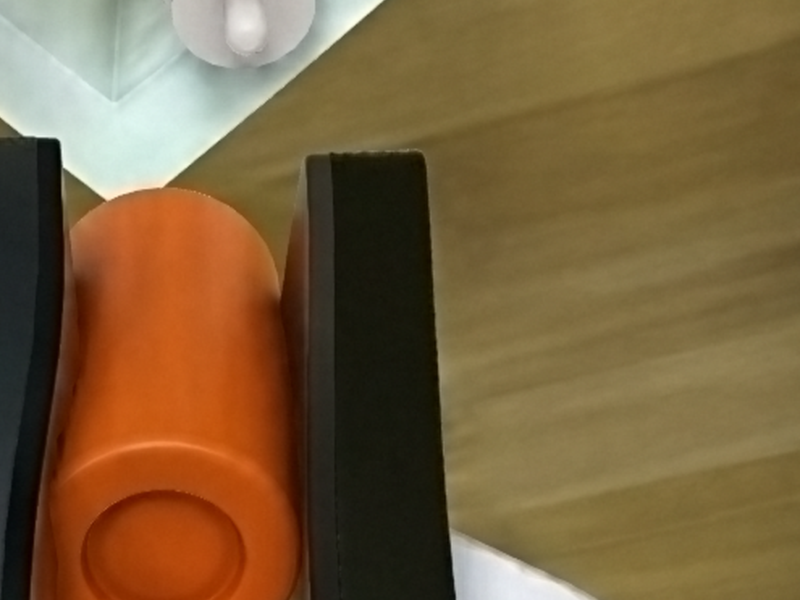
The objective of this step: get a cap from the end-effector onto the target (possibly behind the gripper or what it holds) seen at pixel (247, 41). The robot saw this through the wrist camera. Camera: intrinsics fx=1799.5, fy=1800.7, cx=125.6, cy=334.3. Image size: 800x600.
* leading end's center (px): [163, 293]
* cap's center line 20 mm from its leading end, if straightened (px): [158, 482]
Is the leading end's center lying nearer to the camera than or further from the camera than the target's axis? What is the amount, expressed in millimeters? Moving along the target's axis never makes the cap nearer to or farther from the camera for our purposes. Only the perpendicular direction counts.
4 mm further
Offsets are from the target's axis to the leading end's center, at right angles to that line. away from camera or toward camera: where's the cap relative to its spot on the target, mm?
away from camera, 4 mm
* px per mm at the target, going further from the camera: 11.2
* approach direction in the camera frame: [0.03, -0.58, 0.81]
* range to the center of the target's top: 14.8 cm
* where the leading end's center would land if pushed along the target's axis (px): [167, 85]
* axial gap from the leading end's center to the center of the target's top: 30 mm
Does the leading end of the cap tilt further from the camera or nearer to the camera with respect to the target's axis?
further
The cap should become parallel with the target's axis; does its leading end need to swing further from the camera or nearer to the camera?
nearer
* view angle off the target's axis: 27°
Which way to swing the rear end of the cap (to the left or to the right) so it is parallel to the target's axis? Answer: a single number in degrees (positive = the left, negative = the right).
1
